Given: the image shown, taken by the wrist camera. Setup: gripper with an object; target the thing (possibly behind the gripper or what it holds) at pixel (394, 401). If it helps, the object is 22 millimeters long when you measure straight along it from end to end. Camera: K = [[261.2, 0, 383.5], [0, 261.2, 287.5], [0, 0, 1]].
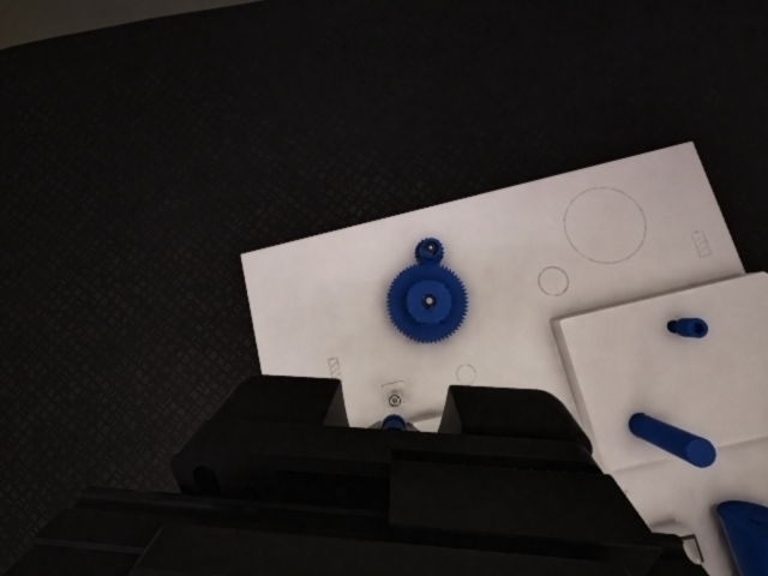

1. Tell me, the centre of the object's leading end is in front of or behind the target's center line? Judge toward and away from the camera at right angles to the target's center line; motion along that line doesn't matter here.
Behind
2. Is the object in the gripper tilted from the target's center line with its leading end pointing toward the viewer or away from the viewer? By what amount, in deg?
Can't tell exactly from this view: probably between 9° toward and 32° away. A closer look or another angle would help.
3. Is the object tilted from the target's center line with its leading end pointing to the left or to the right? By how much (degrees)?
Can't tell exactly from this view: somewhere between 17° left and 25° right. I'd look again from closer, or from another side.
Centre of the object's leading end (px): (393, 426)
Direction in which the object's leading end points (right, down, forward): [0.05, 0.07, 1.00]
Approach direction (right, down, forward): [0.05, 0.10, 0.99]
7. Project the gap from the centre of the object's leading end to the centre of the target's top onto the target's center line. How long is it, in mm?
Can't tell exactly from this far: probably 24 to 45 mm. A closer look would help.
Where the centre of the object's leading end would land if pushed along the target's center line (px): (394, 407)
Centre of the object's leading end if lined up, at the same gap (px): (394, 419)
